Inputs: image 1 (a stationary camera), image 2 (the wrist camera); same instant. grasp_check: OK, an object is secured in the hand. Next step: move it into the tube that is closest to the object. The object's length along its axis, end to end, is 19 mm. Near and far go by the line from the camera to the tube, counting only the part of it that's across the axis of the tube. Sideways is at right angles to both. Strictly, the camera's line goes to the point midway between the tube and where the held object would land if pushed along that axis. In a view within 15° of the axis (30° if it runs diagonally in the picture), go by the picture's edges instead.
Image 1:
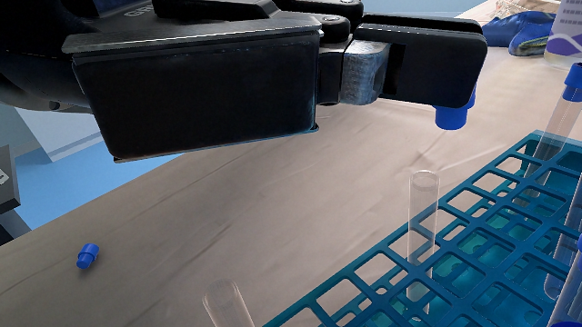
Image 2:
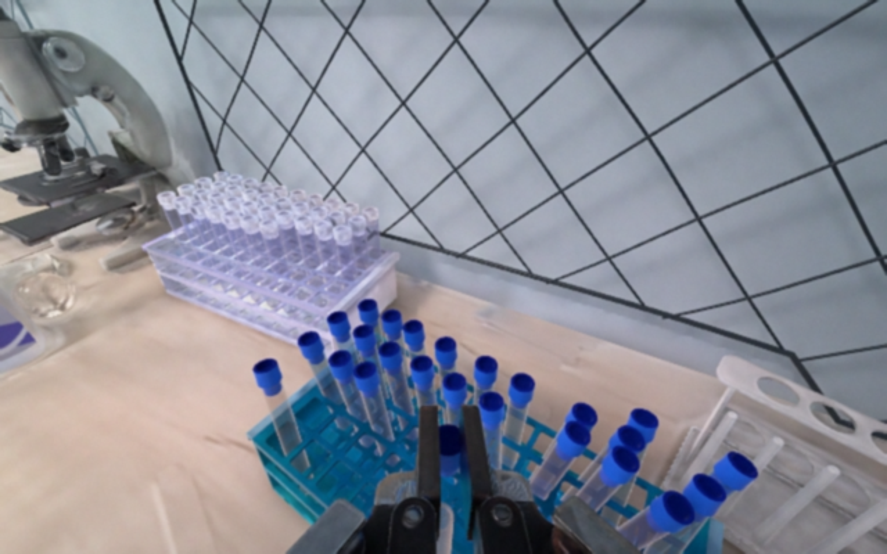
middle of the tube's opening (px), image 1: (424, 178)

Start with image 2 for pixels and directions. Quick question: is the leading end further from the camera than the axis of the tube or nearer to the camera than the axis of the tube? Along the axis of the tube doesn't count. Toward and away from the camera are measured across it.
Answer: further

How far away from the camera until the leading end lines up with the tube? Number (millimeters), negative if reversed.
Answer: -8
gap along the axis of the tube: 27 mm

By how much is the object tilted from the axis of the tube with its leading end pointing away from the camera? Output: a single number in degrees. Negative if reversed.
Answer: 0
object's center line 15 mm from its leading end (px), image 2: (447, 445)
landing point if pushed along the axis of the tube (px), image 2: (444, 497)
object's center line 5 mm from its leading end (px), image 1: (451, 111)
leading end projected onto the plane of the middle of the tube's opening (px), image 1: (444, 183)
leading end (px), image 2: (446, 466)
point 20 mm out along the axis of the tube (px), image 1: (426, 136)
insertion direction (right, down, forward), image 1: [0.18, 0.82, 0.54]
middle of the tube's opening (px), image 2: (439, 516)
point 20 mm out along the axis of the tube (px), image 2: (440, 493)
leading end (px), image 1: (450, 124)
